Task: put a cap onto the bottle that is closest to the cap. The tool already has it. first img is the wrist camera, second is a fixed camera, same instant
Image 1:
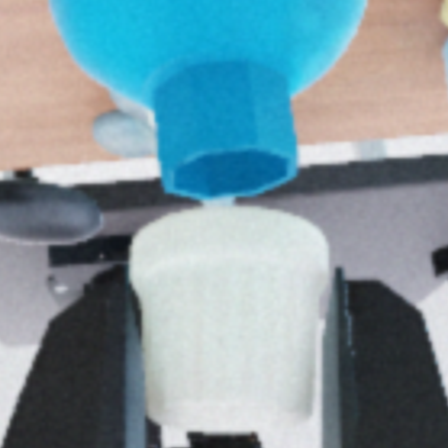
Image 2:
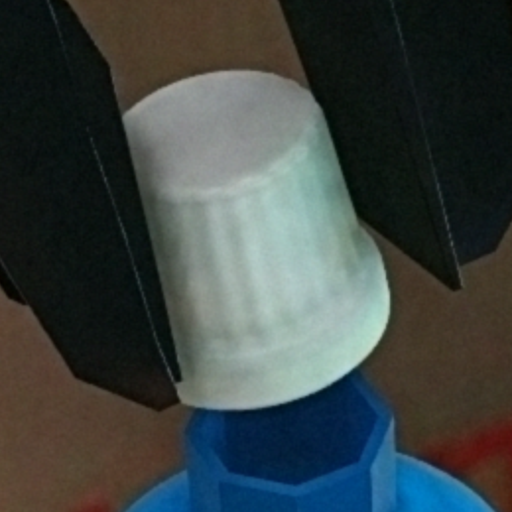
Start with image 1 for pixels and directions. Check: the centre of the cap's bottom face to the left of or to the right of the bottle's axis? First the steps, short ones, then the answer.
Leading end at x=229, y=243, bottle at x=230, y=174
Gap along the axis ≈ 10.9 mm
Pushed straight on, it lands at x=220, y=168
Its miss has a component of 9.0 px to the left
Scale that way ≈ 7.21 px/mm
Offset = 9.0 / 7.21 = 1.2 mm
Answer: left
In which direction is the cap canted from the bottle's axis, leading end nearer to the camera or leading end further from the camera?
further
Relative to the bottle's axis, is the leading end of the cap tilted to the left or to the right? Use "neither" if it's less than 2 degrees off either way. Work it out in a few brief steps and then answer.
Leading end at x=229, y=243
20 mm back along its center line: x=229, y=392
If it were straight, that would be at x=246, y=393
The difference has a component of 16.2 px to the left
At about 7.98 px/mm, that's 16.2 / 7.98 = 2.0 mm
Its rear end leans asin(2.0 / 20) = 6° that way, so its leading end points to the right
Answer: right
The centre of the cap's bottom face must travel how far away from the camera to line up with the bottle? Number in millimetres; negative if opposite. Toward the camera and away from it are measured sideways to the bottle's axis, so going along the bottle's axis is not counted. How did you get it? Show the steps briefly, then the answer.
Image 1: leading end at x=229, y=243, bottle at x=230, y=174
Image 2: leading end at x=259, y=328, bottle at x=288, y=423
Let g be the gap along the axis, d the offset away from image 1's camera, and s the offset to the right in image 1
s ≈ -1.3 mm
In image 1 it looks 9.1 mm out along the axis: 0.93 g + 0.36 d = 9.1
In image 2 it looks 9.3 mm out along the axis: 0.74 g - 0.61 d + 0.29 s = 9.3
Solving: g = 10.8 mm, d = -2.7 mm
Answer: 2.7
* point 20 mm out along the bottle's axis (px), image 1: x=247, y=313
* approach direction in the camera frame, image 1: [-0.10, -0.92, 0.38]
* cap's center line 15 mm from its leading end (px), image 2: x=229, y=204
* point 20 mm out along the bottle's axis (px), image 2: x=279, y=266
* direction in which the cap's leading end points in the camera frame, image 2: [0.20, 0.81, 0.55]
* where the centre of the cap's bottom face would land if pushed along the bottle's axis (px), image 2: x=264, y=411
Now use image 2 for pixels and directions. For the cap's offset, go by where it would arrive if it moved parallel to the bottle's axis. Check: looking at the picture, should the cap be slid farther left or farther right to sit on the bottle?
Farther right
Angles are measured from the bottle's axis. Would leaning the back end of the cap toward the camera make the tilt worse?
No
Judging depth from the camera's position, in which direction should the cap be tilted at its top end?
Toward the camera's position
